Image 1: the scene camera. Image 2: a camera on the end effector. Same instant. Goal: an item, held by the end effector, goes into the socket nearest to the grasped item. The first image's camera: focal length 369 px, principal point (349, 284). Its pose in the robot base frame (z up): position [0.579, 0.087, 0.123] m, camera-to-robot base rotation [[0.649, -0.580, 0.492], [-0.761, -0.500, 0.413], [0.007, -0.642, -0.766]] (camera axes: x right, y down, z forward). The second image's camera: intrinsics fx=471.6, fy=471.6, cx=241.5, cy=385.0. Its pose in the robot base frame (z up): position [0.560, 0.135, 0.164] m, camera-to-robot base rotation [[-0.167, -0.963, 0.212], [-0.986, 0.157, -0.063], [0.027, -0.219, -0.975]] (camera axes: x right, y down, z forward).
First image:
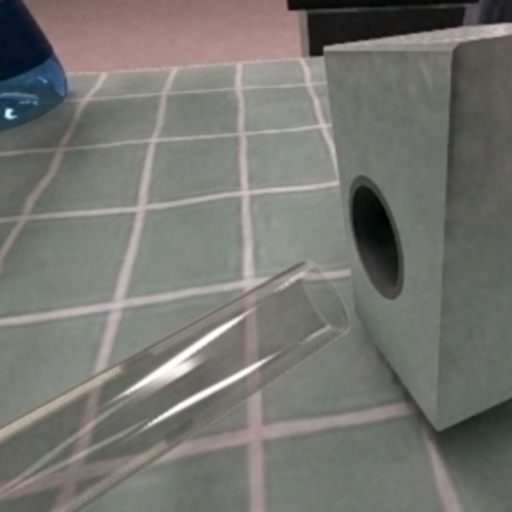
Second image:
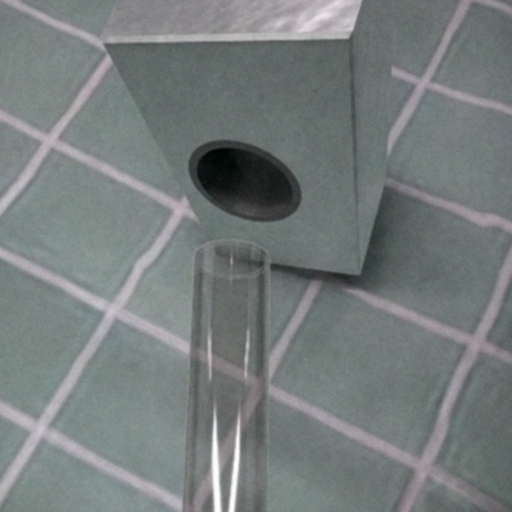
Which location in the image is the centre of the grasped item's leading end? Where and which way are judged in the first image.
(324, 296)

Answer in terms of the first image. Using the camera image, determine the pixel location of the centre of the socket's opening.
(373, 239)

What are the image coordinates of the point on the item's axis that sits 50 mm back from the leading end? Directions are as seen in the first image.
(94, 437)

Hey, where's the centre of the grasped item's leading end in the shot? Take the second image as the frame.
(231, 258)

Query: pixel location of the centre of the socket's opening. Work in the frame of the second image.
(244, 185)

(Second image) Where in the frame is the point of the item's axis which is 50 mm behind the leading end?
(226, 460)

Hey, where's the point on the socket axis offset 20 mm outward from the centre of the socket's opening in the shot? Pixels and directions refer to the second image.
(218, 262)

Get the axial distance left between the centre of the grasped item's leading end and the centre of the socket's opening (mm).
11.8 mm

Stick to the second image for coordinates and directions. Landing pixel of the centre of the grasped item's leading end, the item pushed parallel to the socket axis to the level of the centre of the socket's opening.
(245, 218)

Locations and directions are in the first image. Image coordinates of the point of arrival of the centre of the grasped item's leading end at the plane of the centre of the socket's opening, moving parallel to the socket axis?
(371, 281)

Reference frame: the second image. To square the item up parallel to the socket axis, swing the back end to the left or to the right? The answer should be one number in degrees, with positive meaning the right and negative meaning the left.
-16

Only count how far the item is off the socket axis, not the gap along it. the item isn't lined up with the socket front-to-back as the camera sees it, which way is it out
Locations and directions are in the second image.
back, away from the camera

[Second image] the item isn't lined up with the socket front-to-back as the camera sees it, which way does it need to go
forward, toward the camera

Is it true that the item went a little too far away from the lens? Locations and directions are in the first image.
Yes

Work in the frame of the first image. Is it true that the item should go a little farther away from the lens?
No
